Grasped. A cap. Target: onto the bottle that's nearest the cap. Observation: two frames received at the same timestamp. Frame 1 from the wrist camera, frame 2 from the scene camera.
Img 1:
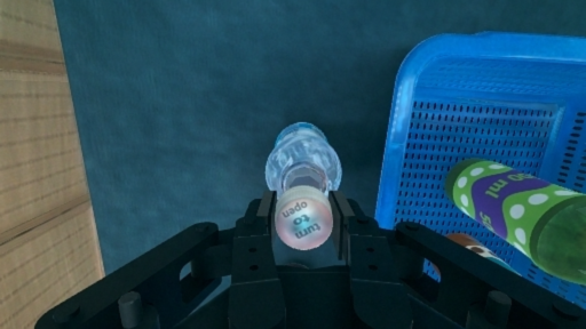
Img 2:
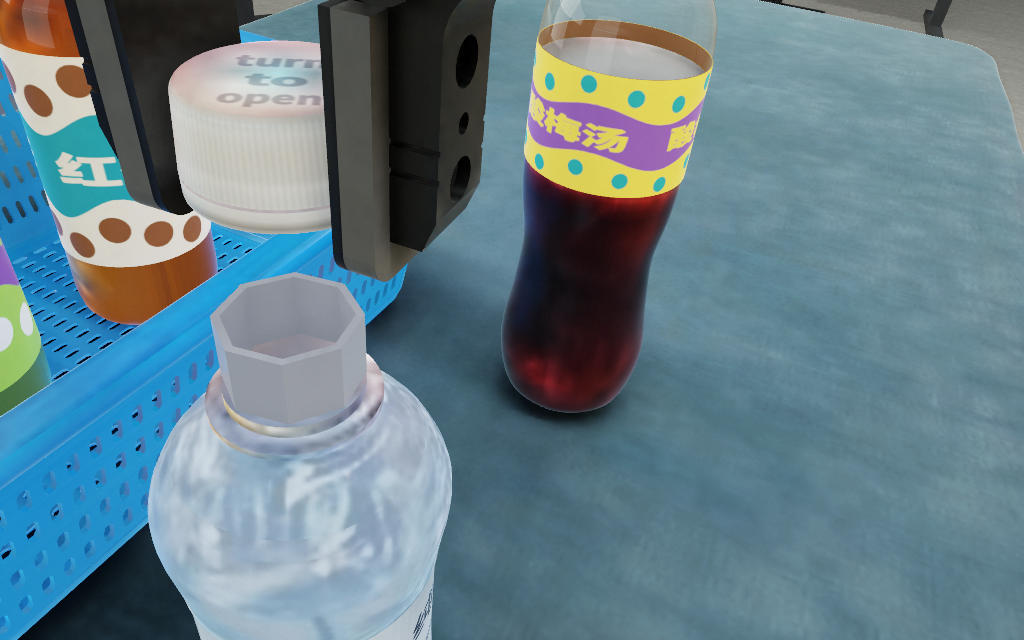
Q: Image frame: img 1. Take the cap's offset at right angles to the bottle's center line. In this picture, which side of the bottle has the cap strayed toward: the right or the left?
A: It has strayed toward the left.
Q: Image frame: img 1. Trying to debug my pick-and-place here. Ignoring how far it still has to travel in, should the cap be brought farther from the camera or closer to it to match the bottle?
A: Closer
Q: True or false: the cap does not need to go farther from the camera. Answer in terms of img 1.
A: True
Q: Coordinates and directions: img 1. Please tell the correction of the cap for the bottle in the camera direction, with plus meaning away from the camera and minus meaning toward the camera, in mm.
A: -2.1 mm
